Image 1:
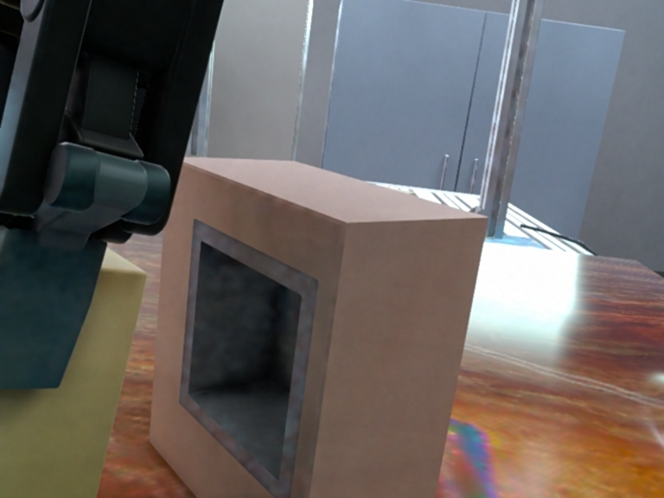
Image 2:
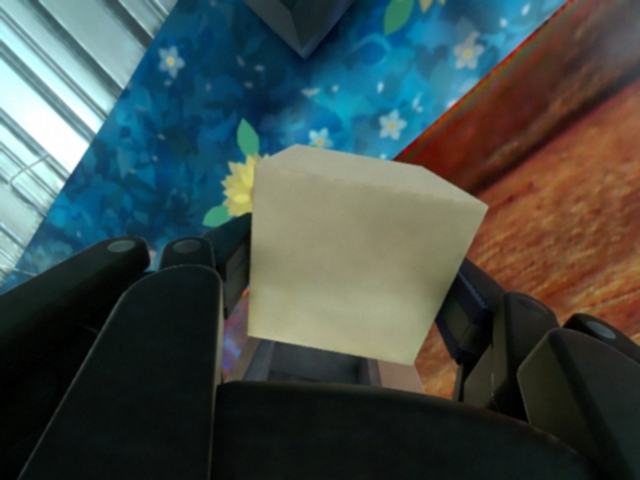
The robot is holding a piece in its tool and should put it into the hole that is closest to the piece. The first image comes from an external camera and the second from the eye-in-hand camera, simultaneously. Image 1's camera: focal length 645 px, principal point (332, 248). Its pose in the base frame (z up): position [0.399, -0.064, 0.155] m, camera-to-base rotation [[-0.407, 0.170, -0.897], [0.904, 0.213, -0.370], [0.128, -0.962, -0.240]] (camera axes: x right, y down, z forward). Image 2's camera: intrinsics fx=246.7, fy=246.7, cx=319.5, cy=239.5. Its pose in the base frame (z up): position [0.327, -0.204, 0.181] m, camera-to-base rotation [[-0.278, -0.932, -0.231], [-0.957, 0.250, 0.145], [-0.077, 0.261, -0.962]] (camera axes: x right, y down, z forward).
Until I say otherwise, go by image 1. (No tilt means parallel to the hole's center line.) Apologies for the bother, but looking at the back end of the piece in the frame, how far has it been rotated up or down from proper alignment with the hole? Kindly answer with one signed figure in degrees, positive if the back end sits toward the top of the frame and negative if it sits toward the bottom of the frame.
+9°

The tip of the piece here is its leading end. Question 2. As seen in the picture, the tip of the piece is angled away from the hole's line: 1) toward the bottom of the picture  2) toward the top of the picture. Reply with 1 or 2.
1

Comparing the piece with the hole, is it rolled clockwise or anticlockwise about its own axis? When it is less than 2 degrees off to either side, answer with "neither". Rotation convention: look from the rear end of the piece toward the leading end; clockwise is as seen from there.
neither

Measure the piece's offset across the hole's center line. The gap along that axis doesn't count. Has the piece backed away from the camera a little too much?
No

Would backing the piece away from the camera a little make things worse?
No

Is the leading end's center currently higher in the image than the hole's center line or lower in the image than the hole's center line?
higher

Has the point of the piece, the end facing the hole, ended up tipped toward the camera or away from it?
Away from it
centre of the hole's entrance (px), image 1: (237, 352)
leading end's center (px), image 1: (78, 346)
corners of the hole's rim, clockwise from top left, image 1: (200, 240), (301, 295), (278, 481), (188, 395)
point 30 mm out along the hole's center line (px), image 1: (150, 367)
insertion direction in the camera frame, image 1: [0.77, -0.05, 0.63]
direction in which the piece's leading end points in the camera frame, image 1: [0.73, 0.12, 0.68]
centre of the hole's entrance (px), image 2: (317, 370)
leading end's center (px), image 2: (332, 297)
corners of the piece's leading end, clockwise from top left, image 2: (283, 255), (386, 273), (412, 367), (246, 336)
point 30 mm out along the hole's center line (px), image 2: (327, 325)
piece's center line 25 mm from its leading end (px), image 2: (343, 251)
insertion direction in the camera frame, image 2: [-0.19, 0.94, 0.27]
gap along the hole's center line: 52.1 mm
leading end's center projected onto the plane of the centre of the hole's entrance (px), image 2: (312, 386)
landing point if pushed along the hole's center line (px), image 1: (242, 322)

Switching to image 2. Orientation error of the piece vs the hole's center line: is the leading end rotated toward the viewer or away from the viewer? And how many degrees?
11 degrees away
